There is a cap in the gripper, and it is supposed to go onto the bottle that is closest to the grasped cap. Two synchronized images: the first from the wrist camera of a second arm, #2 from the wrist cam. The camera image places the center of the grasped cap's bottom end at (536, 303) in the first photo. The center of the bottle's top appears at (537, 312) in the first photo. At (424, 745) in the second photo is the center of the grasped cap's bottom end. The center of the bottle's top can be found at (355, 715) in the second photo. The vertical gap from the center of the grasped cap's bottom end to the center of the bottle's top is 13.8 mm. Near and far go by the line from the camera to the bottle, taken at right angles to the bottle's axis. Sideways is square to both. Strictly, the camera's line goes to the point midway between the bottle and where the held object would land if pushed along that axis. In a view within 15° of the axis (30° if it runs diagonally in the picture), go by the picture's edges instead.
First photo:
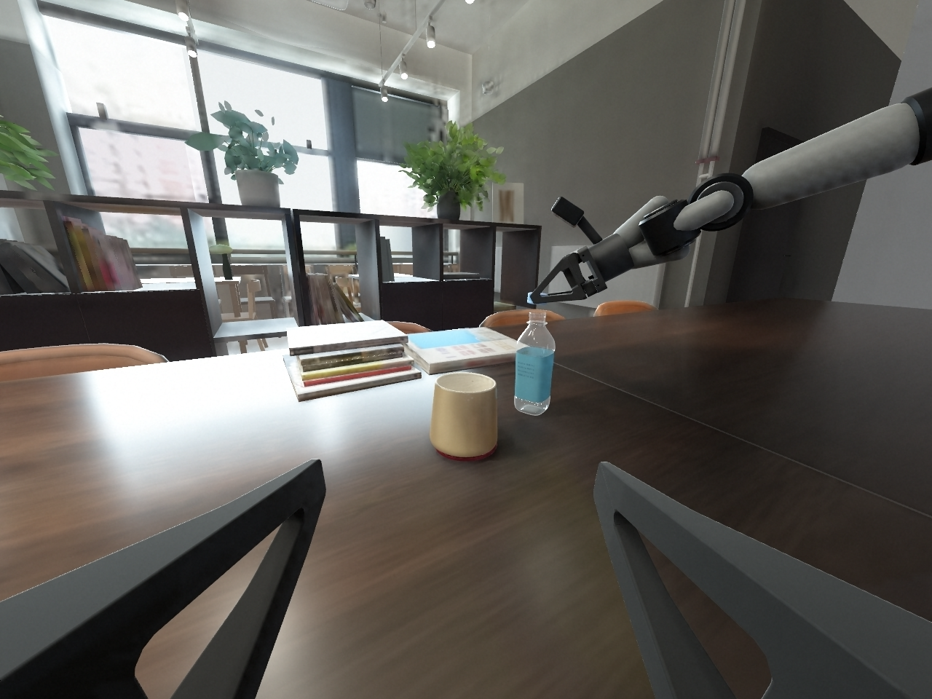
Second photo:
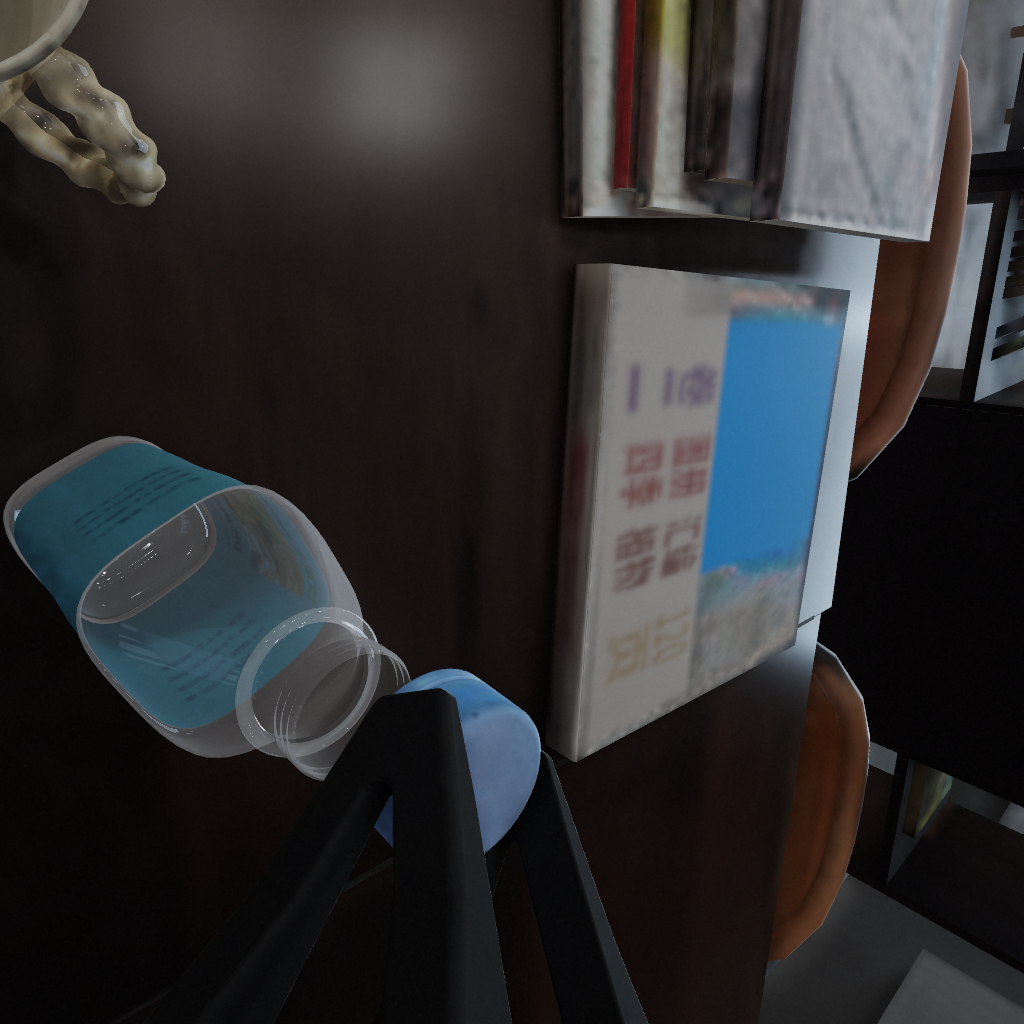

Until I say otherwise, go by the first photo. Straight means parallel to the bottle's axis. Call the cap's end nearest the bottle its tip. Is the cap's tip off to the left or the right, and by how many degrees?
The left, 3.6°
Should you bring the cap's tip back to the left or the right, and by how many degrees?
The right, 3.6°
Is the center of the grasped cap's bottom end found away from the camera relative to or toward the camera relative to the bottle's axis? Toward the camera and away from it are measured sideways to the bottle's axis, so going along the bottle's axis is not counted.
Away
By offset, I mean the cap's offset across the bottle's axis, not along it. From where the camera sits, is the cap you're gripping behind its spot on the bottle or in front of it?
Behind
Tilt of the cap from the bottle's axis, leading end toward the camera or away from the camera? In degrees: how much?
Away, 0.1°
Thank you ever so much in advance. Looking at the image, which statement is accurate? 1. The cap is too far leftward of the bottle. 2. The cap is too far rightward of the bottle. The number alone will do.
1
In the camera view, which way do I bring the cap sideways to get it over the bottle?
To the right
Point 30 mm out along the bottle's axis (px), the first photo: (538, 293)
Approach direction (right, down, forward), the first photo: [-0.01, 0.96, 0.27]
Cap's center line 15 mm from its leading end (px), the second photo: (475, 790)
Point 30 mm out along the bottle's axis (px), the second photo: (455, 794)
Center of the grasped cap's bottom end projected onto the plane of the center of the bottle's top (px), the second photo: (382, 714)
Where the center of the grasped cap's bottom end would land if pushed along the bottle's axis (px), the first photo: (536, 311)
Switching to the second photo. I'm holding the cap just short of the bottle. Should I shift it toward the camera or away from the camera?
I should shift it toward the camera.
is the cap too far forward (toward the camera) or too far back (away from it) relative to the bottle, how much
too far back, 5.3 mm
